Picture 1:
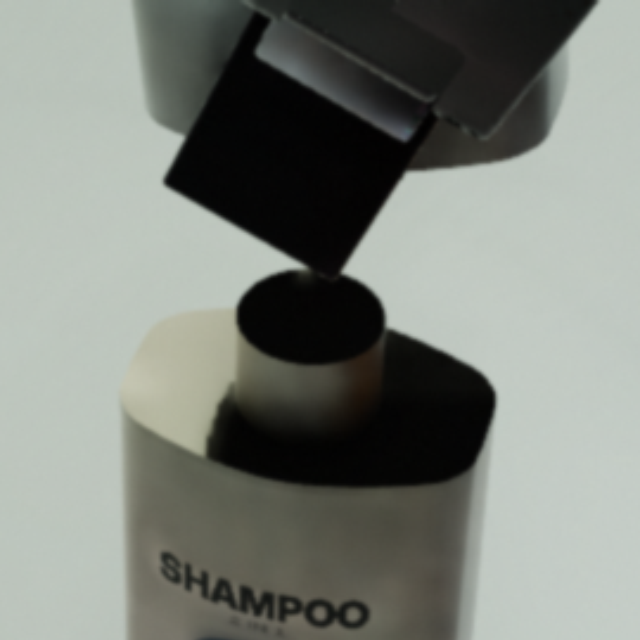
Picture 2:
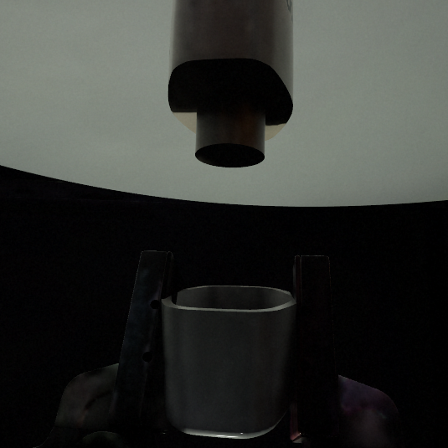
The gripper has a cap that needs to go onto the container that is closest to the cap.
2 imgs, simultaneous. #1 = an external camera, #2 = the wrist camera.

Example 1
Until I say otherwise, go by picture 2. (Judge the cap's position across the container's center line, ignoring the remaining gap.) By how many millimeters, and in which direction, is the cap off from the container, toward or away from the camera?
5 mm toward the camera
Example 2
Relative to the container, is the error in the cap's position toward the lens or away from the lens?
Toward the lens
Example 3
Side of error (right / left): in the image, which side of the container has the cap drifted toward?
Right
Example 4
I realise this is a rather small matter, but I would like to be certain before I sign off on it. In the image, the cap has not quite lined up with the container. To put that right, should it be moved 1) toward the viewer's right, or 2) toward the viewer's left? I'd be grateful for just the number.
2
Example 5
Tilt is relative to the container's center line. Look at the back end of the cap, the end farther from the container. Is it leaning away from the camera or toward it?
Away
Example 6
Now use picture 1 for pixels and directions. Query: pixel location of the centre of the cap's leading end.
[355, 87]
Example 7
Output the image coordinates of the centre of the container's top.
[310, 315]
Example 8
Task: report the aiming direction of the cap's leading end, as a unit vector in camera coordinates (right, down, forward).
[0.07, 0.74, 0.67]
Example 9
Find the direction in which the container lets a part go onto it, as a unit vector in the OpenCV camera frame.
[-0.02, 0.72, 0.69]
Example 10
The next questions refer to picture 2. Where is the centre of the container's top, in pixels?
[229, 157]
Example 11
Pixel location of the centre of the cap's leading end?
[232, 295]
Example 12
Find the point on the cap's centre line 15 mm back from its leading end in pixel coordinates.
[231, 358]
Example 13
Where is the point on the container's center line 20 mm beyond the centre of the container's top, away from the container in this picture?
[227, 233]
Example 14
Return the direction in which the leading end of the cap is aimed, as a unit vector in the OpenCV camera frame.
[0.01, -1.00, 0.00]
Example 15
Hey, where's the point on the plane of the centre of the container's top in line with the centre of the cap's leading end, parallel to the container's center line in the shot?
[235, 150]
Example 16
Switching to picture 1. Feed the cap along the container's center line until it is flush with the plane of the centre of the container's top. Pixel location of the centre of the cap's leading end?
[344, 333]
